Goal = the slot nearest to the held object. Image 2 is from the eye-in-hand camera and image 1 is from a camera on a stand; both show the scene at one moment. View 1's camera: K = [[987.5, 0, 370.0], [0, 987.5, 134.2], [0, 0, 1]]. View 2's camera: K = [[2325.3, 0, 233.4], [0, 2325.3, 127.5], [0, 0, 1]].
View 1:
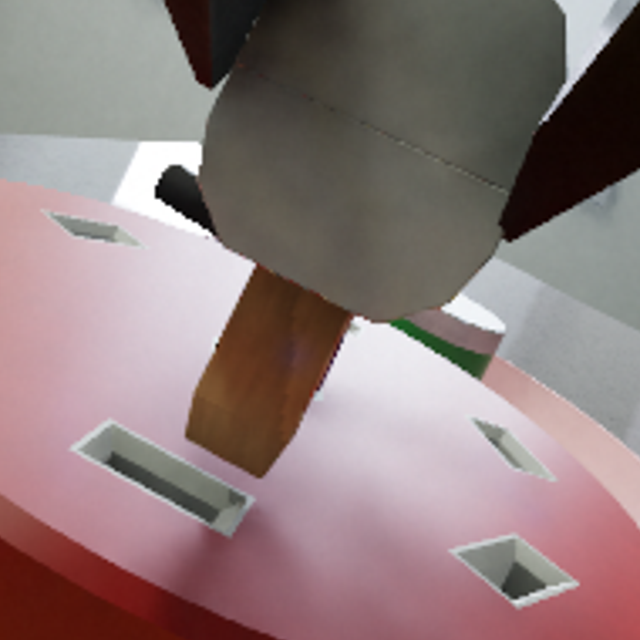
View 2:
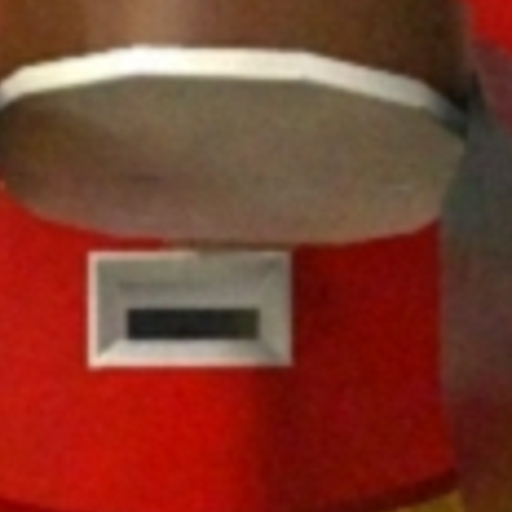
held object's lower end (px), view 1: [223, 458]
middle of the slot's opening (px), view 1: [165, 474]
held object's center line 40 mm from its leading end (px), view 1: [429, 28]
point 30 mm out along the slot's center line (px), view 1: [330, 135]
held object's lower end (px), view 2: [233, 240]
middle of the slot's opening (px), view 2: [189, 308]
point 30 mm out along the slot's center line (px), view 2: [183, 246]
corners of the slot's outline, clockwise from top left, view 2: [104, 266], [274, 265], [276, 349], [104, 351]
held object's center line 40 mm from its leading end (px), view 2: [225, 58]
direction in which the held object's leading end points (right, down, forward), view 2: [0.01, 0.29, 0.96]
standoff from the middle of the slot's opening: 2 mm
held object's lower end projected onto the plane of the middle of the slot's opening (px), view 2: [233, 244]
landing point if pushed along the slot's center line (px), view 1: [215, 474]
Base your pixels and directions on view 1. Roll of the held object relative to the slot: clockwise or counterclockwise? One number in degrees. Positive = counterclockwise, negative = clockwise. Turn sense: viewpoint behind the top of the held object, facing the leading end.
-3
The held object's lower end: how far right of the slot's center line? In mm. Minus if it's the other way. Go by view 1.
4
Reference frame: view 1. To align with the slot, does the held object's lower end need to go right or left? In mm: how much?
left, 4 mm
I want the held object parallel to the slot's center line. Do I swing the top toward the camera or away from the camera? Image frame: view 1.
toward
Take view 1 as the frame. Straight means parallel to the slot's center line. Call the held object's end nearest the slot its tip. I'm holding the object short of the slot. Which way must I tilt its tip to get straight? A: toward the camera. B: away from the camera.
B
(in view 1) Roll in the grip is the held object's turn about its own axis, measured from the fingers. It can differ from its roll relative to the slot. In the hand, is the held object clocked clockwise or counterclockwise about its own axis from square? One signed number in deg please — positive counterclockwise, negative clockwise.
1
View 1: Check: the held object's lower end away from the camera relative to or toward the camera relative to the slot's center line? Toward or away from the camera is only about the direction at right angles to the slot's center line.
away
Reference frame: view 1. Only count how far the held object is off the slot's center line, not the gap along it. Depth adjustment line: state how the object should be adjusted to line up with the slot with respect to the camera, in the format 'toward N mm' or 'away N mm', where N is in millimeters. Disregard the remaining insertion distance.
toward 4 mm
